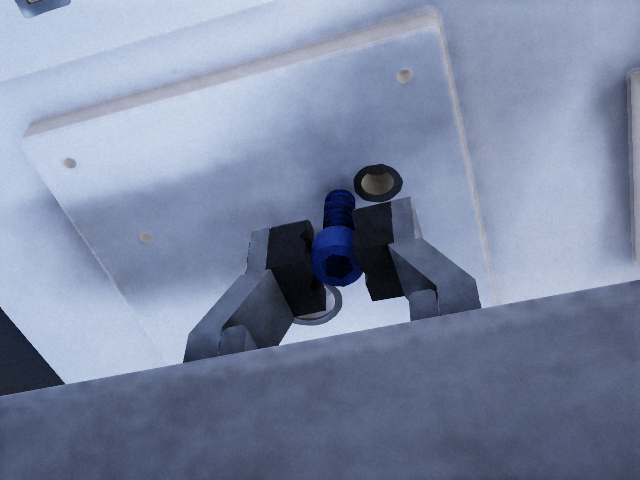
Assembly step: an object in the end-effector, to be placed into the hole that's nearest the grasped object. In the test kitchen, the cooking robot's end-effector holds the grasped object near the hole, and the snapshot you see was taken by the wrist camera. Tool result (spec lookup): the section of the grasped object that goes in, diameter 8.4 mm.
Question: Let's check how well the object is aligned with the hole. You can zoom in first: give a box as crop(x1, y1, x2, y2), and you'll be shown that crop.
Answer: crop(260, 120, 430, 290)
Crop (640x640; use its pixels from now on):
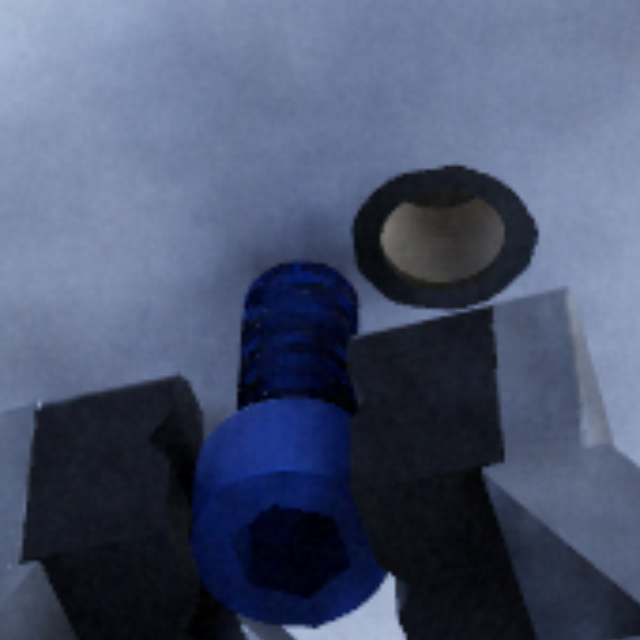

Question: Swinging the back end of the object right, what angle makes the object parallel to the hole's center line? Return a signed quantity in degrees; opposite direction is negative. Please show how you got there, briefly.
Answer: Leading end at [301, 305]
20 mm back along its center line: [287, 475]
If it were straight, that would be at [299, 491]
The difference has a component of 11.3 px left
At about 15.29 px/mm, that's 11.3 / 15.29 = 0.7 mm
Its back end leans asin(0.7 / 20) = 2° that way, so its leading end points right
=> 2

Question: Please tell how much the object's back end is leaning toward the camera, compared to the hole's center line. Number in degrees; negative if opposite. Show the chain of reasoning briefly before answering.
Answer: Leading end at [301, 305]
20 mm back along its center line: [287, 475]
If it were straight, that would be at [299, 491]
The difference has a component of 15.2 px toward the camera
At about 11.5 px/mm, that's 15.2 / 11.5 = 1.3 mm
Its back end leans asin(1.3 / 20) = 4° that way, so its leading end points away from the camera
=> 4

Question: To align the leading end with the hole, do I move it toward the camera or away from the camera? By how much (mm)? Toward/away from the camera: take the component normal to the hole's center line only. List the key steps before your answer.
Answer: Leading end at [301, 305], hole at [443, 240]
Gap along the axis ≈ 2.7 mm
Pushed straight in, it lands at [301, 282]
Its miss has a component of 37.6 px away from the camera
Scale that way ≈ 11.27 px/mm
Offset = 37.6 / 11.27 = 3.3 mm
=> Toward, 3.3 mm

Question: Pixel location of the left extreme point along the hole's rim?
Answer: [380, 242]

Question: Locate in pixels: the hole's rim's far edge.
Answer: [443, 290]

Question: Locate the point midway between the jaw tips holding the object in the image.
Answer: [296, 410]

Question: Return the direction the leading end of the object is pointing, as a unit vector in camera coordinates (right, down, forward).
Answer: [0.07, -0.60, 0.80]
